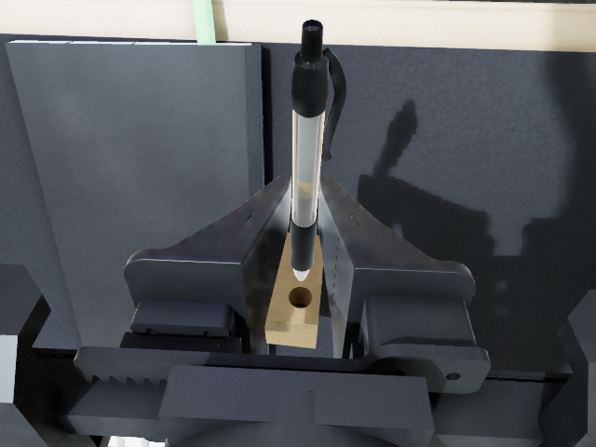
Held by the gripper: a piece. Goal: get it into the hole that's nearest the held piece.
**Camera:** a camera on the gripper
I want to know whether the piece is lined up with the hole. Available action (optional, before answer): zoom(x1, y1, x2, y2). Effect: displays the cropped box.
zoom(240, 240, 340, 340)
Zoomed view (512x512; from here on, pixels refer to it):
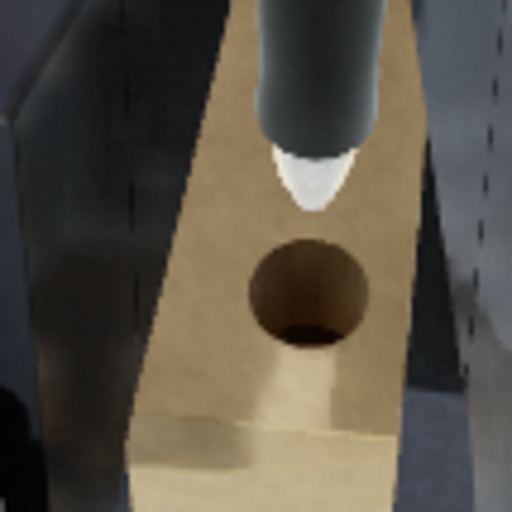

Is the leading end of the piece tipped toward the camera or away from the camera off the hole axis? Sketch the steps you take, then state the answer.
Leading end at [312, 193]
30 mm back along its center line: [319, 41]
If it were straight, that would be at [316, 27]
The difference has a component of 14.0 px toward the camera
At about 9.46 px/mm, that's 14.0 / 9.46 = 1.5 mm
Its back end leans asin(1.5 / 30) = 3° that way, so its leading end points away from the camera
Answer: Away
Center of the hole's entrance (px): [309, 292]
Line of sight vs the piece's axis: 27 degrees
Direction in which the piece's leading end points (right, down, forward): [-0.02, 0.55, 0.84]
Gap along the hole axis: 21.2 mm
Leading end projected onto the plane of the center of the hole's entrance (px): [309, 292]
